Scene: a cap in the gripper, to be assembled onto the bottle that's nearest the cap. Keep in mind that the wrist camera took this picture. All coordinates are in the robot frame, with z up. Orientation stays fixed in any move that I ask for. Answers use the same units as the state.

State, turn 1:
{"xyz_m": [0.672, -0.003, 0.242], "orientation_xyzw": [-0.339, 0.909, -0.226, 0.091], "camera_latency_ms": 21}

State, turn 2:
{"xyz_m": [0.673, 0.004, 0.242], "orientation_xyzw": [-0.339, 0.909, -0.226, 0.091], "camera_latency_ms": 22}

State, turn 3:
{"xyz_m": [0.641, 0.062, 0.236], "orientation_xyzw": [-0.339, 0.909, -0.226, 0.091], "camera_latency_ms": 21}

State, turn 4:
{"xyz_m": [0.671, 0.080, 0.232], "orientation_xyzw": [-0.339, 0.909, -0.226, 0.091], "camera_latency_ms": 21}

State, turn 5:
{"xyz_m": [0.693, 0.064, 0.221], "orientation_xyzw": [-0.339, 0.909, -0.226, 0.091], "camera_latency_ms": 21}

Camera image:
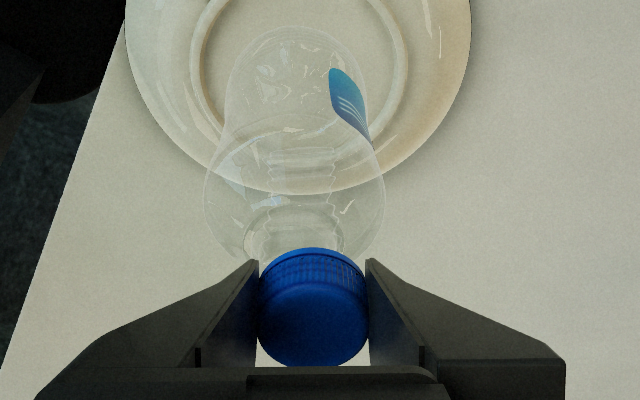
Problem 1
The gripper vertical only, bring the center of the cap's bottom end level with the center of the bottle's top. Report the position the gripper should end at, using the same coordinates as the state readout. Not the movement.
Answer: [0.693, 0.064, 0.217]

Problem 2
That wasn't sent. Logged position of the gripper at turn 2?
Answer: [0.673, 0.004, 0.242]

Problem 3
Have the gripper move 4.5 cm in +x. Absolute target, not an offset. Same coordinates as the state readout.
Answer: [0.738, 0.064, 0.221]
